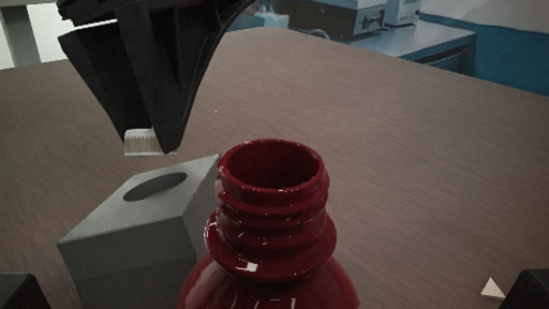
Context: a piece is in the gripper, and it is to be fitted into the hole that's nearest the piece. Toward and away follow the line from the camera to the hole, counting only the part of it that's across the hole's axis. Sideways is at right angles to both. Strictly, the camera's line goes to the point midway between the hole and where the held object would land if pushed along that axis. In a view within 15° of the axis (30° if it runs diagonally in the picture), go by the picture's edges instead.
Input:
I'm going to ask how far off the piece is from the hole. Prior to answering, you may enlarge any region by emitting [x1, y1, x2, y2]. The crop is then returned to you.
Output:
[120, 110, 230, 220]
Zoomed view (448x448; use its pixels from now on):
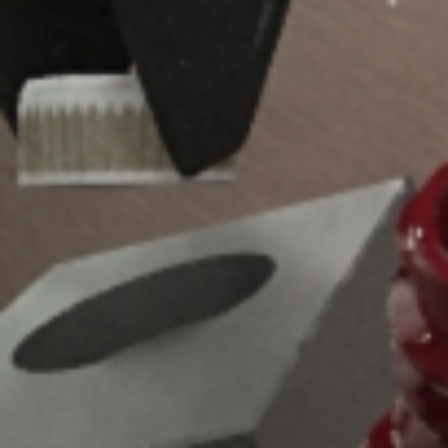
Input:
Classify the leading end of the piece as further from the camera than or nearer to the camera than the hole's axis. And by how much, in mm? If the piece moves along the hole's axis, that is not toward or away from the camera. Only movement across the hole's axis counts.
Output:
Unclear from this view: somewhere between 21.0 mm further and 31.0 mm further. I'd look again from closer, or from another side.
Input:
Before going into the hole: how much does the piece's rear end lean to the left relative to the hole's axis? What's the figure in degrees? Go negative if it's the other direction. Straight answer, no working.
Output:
-19
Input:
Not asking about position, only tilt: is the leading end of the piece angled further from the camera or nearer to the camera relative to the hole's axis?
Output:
Nearer
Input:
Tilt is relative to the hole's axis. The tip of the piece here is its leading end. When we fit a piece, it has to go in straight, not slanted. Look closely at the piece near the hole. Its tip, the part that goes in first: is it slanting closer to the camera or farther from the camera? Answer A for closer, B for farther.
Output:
A
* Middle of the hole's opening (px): (145, 308)
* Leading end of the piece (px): (129, 185)
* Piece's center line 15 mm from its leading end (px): (127, 83)
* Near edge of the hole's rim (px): (158, 344)
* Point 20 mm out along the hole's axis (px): (92, 170)
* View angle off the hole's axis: 75°
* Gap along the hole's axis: 11.7 mm
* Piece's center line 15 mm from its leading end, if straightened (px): (92, 89)
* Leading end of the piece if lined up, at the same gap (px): (114, 229)
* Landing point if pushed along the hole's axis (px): (157, 258)
